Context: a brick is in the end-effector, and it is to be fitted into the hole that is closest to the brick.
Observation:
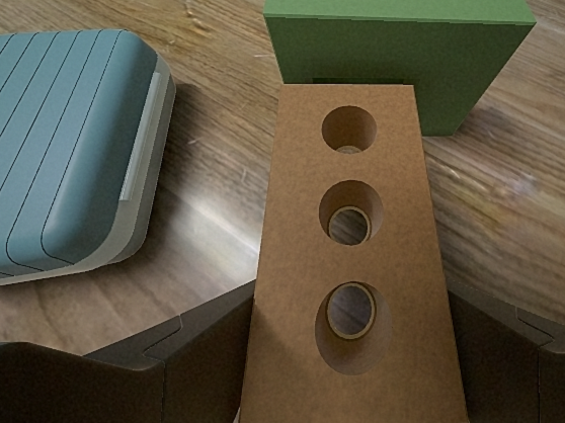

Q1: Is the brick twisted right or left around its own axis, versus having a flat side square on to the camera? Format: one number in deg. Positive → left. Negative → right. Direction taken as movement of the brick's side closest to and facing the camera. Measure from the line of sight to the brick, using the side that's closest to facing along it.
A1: -1
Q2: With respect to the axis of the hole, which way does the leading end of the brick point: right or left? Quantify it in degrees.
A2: 0°
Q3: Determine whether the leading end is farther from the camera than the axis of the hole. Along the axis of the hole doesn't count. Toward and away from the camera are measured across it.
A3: No
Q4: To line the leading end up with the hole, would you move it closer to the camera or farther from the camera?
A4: Farther
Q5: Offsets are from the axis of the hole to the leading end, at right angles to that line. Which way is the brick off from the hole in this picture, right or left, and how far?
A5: Left, 7 mm
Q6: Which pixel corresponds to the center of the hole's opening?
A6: [361, 101]
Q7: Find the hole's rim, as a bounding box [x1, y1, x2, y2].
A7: [304, 77, 420, 120]
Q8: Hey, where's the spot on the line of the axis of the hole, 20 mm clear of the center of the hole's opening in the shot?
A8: [363, 134]
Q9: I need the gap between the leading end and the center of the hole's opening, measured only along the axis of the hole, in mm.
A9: 14 mm
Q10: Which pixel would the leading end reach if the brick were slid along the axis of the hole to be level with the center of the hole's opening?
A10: [347, 83]
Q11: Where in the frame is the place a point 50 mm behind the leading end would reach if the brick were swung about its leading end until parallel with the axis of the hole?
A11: [351, 223]
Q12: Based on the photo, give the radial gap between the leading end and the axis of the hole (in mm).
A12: 16 mm
